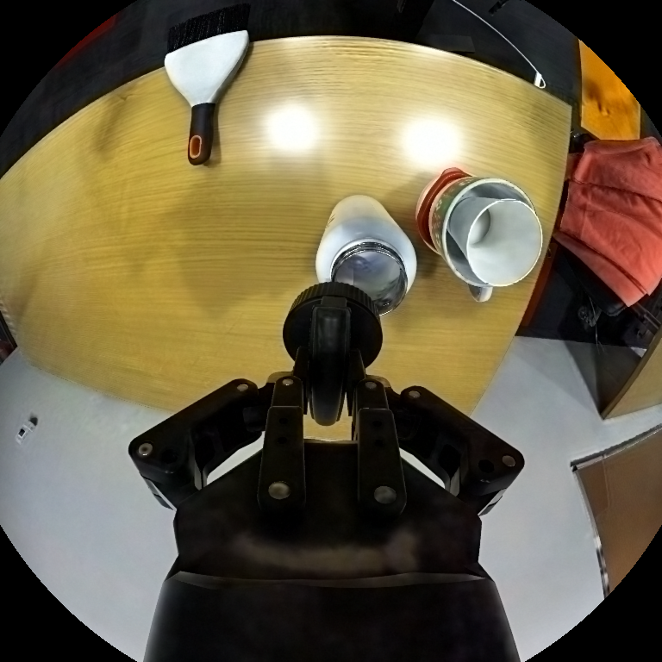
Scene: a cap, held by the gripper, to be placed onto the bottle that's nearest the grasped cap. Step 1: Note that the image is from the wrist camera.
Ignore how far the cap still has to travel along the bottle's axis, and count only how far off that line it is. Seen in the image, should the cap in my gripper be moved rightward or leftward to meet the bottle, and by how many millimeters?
Rightward, 27.0 mm
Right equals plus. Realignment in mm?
27.0 mm
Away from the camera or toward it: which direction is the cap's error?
Away from the camera.
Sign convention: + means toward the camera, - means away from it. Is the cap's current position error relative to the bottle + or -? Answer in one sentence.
The error is -.
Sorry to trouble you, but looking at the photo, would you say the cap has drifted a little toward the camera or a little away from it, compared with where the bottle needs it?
away
